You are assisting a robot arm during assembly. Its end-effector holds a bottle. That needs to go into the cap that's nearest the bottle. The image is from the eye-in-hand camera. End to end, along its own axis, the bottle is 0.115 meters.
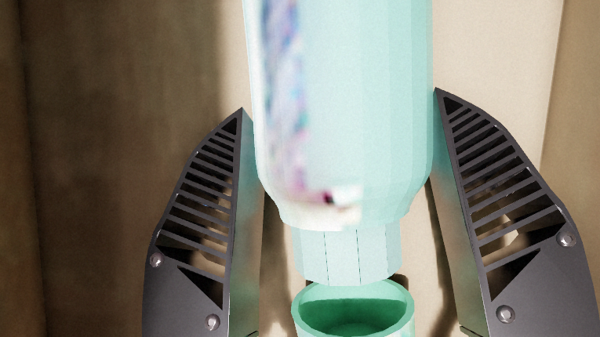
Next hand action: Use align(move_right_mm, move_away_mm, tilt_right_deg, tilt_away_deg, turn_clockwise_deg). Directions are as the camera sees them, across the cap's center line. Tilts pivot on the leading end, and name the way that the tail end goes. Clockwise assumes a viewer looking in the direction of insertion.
align(-0.3, 0.5, -1, -2, 0)
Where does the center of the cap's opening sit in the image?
(351, 302)
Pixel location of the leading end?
(348, 261)
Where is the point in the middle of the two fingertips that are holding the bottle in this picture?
(337, 103)
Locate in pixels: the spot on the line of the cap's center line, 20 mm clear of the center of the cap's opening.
(345, 245)
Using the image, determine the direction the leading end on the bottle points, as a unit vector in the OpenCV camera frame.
[0.10, 0.98, 0.15]
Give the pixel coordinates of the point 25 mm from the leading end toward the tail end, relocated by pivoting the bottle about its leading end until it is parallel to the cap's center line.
(340, 186)
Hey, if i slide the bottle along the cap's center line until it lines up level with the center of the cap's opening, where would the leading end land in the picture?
(352, 303)
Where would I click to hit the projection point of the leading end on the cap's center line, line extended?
(346, 260)
